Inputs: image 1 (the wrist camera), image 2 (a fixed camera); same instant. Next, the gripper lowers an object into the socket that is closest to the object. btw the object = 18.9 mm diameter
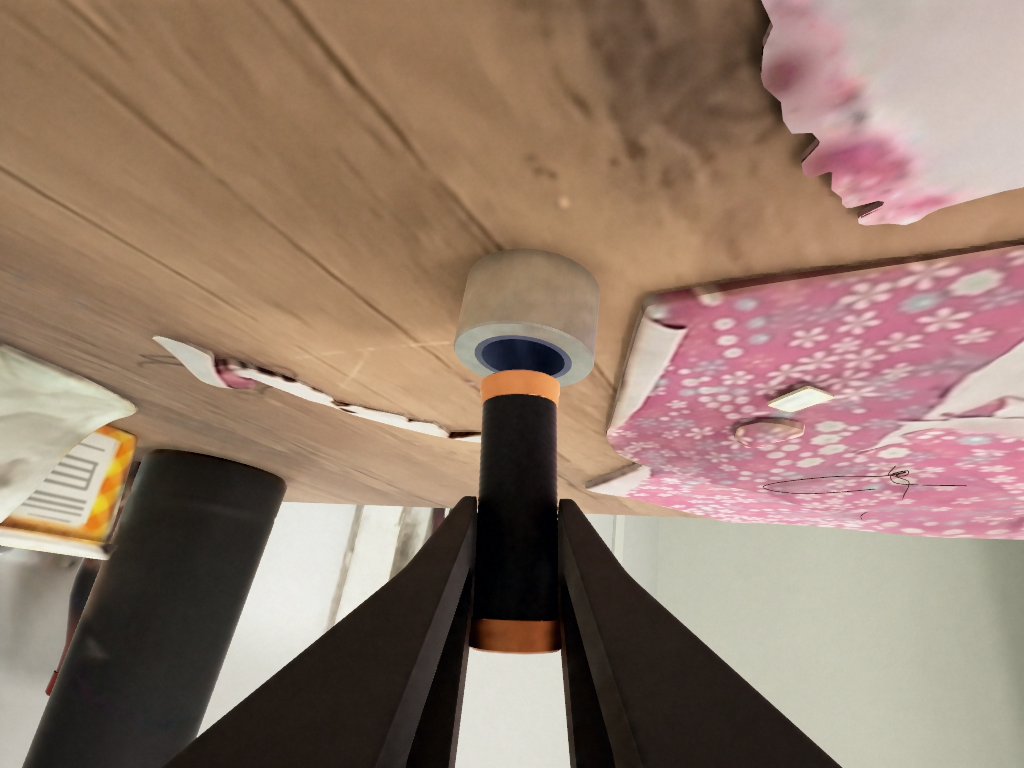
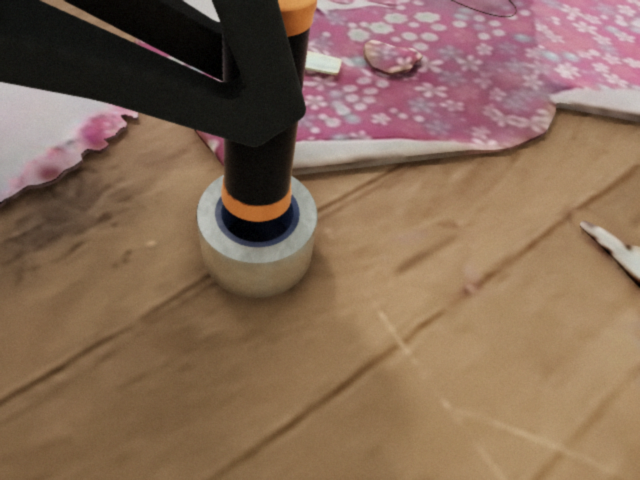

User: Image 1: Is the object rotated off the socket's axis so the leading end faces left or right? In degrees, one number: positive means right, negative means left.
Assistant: -6.9

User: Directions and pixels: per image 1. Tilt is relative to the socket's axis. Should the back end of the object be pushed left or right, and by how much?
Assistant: Left, 6.9°

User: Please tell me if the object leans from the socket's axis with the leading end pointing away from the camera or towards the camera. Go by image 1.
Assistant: towards

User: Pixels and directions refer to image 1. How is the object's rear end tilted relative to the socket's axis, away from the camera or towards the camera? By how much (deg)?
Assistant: 2.8 deg away

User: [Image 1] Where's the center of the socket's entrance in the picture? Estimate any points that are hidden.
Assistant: (522, 359)

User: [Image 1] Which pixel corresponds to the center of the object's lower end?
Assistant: (520, 383)

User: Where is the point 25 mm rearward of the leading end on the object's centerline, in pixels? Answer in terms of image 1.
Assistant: (518, 488)

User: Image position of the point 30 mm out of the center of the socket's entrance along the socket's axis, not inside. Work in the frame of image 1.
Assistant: (504, 479)

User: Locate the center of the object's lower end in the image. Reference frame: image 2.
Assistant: (256, 197)

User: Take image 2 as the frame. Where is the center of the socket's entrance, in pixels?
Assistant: (257, 211)

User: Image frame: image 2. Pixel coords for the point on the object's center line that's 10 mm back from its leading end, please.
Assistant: (258, 170)

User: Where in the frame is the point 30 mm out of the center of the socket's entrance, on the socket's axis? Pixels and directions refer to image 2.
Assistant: (257, 136)

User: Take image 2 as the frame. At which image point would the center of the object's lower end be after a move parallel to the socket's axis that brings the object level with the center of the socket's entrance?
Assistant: (256, 211)

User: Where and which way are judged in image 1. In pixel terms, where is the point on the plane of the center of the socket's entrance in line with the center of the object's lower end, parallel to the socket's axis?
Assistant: (523, 359)
